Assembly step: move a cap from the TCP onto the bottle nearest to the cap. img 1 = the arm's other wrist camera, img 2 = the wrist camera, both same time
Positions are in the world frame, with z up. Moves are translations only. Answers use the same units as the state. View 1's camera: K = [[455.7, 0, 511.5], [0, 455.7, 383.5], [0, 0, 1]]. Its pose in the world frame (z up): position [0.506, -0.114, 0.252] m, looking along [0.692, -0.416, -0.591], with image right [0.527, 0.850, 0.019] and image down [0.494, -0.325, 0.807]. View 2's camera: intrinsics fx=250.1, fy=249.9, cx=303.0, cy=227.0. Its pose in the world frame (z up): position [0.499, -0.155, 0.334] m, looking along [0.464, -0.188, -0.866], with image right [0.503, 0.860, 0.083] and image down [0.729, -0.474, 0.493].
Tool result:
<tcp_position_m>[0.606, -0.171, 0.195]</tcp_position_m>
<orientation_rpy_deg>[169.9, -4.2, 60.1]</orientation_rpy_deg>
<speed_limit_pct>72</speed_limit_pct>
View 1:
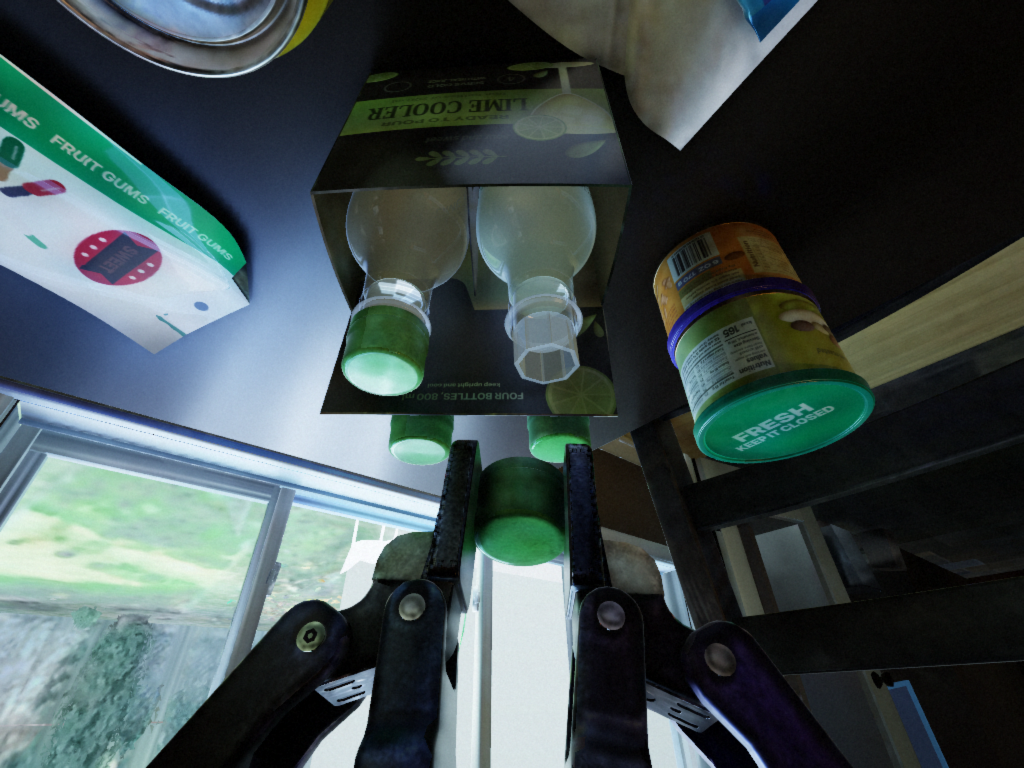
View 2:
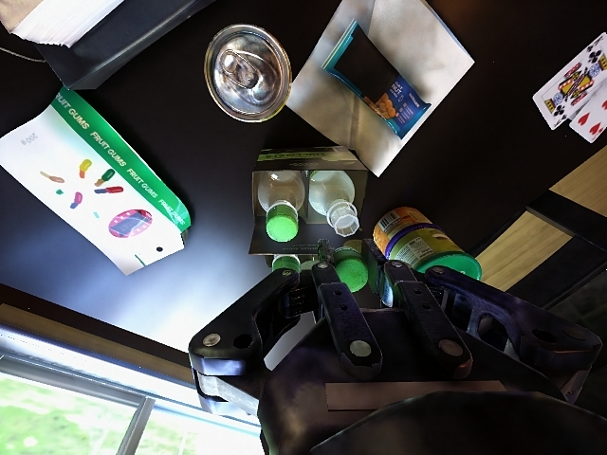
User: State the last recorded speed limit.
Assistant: 72%
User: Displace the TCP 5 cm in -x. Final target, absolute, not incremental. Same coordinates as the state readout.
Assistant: [0.556, -0.171, 0.195]
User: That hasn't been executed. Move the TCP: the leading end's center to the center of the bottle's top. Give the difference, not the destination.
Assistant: [-0.004, 0.013, -0.037]
